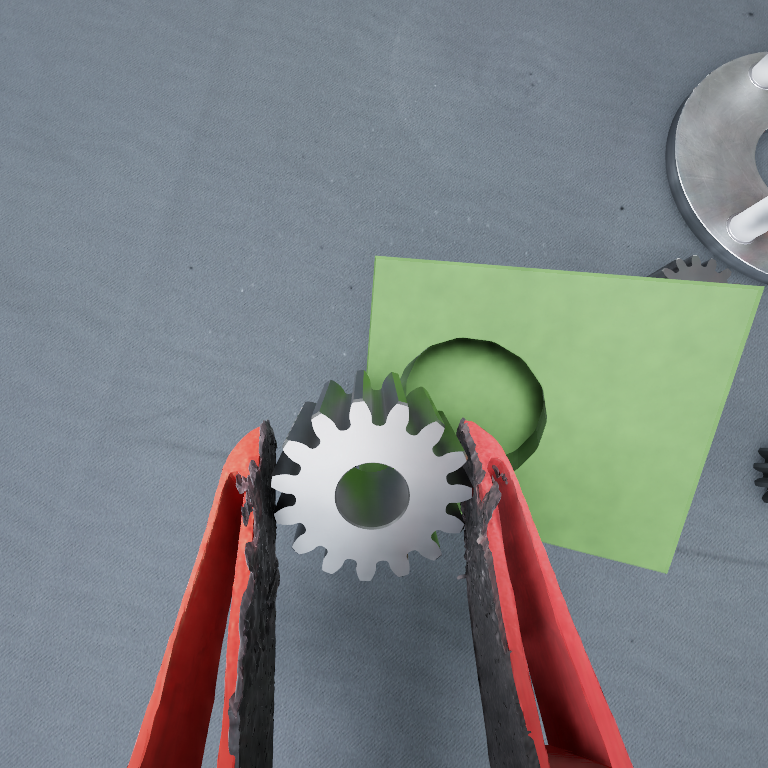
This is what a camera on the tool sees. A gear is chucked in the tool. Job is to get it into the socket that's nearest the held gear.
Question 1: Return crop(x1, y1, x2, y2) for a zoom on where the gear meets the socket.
crop(290, 280, 700, 690)
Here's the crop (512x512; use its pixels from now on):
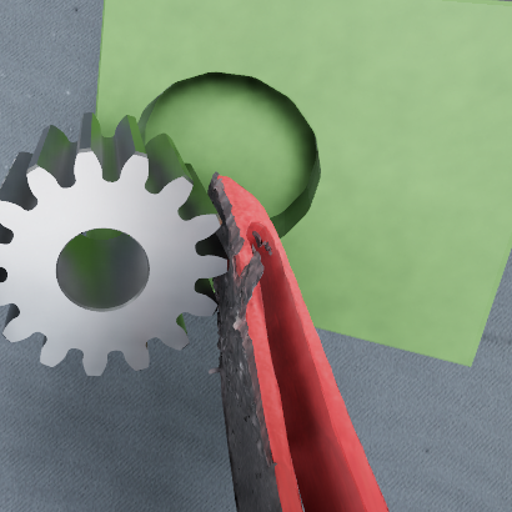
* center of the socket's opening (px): (219, 166)
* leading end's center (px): (101, 207)
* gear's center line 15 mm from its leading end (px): (102, 240)
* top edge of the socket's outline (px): (224, 71)
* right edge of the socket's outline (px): (320, 175)
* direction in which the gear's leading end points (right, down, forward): [-0.04, -0.26, 0.96]
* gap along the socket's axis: 19 mm
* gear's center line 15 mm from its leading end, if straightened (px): (75, 238)
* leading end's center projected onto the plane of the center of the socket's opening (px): (126, 178)
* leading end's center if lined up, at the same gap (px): (208, 194)
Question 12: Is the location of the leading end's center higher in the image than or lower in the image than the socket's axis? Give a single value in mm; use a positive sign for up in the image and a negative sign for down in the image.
-6
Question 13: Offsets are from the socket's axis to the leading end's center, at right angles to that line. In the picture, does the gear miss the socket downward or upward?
It misses downward in the picture.
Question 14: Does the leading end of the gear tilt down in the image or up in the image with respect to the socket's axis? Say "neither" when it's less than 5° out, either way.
neither
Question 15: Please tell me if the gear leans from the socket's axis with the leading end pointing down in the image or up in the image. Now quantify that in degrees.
0°
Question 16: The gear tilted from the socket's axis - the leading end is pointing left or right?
left
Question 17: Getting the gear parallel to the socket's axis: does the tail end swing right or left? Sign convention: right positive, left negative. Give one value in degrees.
-20
